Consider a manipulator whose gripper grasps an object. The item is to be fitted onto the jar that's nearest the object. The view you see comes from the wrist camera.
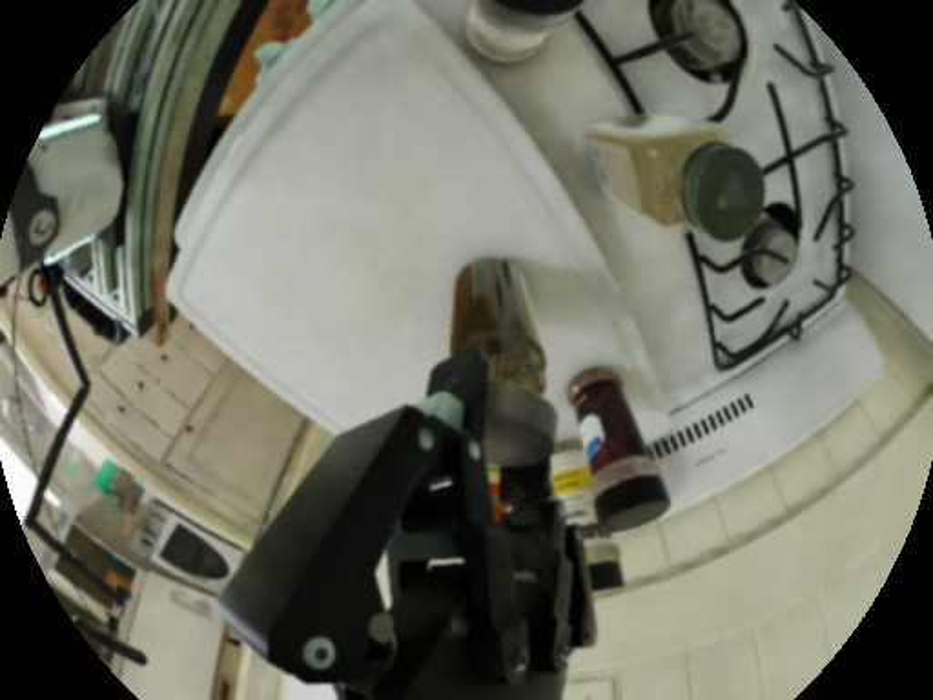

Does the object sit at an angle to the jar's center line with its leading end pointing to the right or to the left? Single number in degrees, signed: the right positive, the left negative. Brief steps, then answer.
Leading end at x=501, y=414
10 mm back along its center line: x=496, y=436
If it were straight, that would be at x=502, y=434
The difference has a component of 6.4 px to the left
At about 2.66 px/mm, that's 6.4 / 2.66 = 2.4 mm
Its rear end leans asin(2.4 / 10) = 14° that way, so its leading end points to the right
=> +14
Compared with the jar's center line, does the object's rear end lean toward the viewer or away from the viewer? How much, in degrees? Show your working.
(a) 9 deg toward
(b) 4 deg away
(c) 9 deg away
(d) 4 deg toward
If it were straight, the object would be seen about 51° from end-on
It's seen about 60° from end-on
Its rear end leans 60 - 51 = 9° away from the viewer, so its leading end points toward the viewer
=> c
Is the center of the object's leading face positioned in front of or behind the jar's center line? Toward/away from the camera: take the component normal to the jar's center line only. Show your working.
Leading end at x=501, y=414, jar at x=499, y=389
Gap along the axis ≈ 11.2 mm
Pushed straight on, it lands at x=499, y=393
Its miss has a component of 3.6 px away from the viewer
Scale that way ≈ 1.65 px/mm
Offset = 3.6 / 1.65 = 2.2 mm
=> behind
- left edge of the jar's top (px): x=452, y=393
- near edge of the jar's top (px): x=496, y=353
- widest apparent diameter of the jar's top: 94 px
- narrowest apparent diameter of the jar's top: 65 px
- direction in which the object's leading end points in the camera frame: [0.23, -0.74, 0.63]
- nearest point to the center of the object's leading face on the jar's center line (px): x=501, y=410
